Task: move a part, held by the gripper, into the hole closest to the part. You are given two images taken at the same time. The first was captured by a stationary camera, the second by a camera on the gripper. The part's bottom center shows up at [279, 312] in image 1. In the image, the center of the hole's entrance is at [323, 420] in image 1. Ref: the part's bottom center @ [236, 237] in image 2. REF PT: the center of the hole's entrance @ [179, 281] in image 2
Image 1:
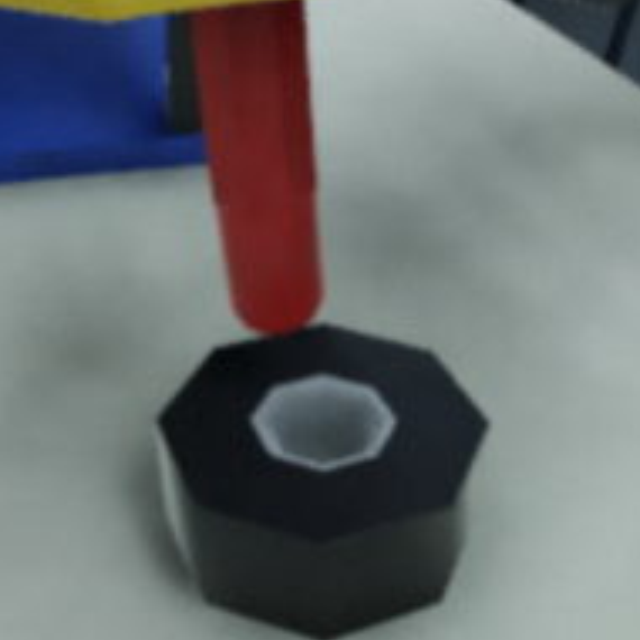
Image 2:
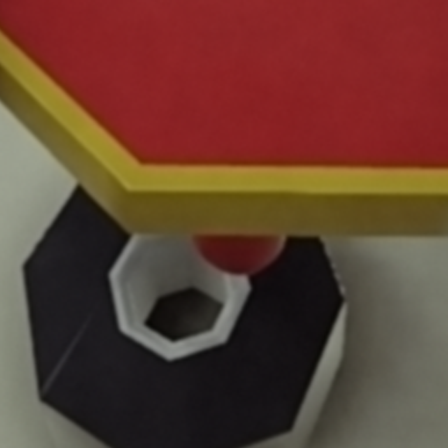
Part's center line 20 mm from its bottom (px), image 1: [263, 181]
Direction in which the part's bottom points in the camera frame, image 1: [-0.05, 0.74, 0.67]
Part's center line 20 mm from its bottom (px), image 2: [245, 145]
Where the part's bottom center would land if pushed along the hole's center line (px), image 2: [239, 285]
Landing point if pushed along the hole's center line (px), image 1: [279, 393]
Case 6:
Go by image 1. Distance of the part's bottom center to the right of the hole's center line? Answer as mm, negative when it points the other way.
-6.3
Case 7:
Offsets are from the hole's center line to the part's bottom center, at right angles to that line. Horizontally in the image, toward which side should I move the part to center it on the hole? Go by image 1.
The right.
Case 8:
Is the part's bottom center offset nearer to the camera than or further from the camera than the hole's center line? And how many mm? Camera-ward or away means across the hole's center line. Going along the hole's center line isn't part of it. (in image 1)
6.0 mm further
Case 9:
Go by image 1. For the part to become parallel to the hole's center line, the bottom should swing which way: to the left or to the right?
Left
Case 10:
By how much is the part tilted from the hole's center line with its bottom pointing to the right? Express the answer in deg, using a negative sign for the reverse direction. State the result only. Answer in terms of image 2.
-5
